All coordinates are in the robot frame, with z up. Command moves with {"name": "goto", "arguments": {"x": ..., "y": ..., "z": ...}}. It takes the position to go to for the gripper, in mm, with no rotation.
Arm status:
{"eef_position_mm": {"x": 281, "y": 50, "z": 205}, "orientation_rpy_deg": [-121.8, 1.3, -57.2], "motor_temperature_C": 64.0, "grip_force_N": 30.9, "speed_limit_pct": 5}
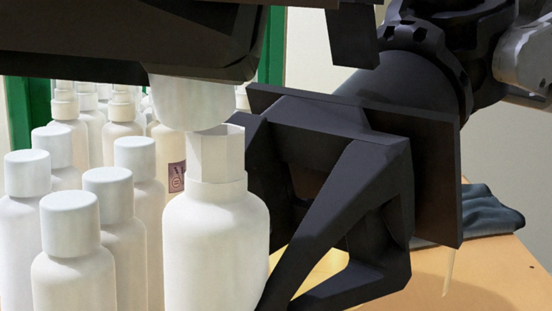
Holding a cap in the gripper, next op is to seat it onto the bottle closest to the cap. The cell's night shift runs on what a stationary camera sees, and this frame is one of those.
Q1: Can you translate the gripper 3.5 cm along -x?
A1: {"name": "goto", "arguments": {"x": 246, "y": 50, "z": 205}}
